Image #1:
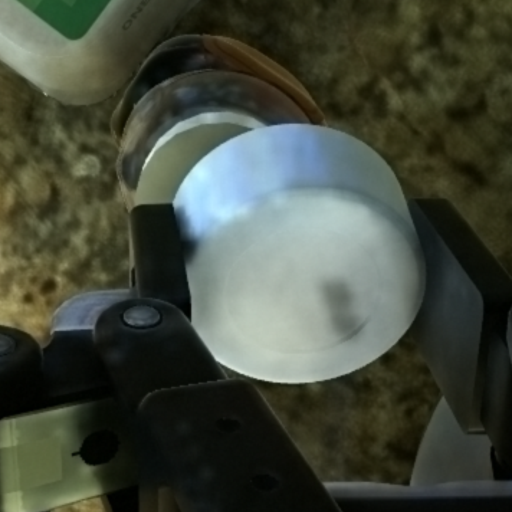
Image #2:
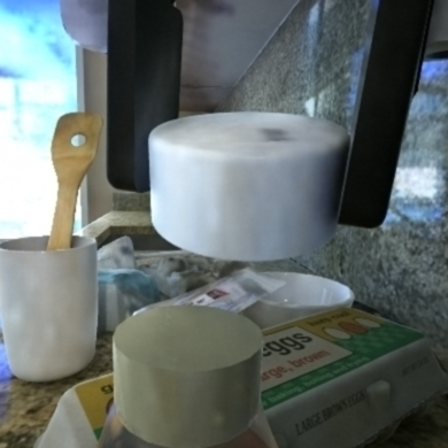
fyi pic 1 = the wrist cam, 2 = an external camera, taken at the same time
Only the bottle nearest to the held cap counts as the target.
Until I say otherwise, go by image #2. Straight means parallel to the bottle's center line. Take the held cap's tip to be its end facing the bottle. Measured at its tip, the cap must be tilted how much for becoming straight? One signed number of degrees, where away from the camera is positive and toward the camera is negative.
-20°
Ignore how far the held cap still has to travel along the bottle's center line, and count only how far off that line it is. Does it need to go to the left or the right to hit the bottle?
left
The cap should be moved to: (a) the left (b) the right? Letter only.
a
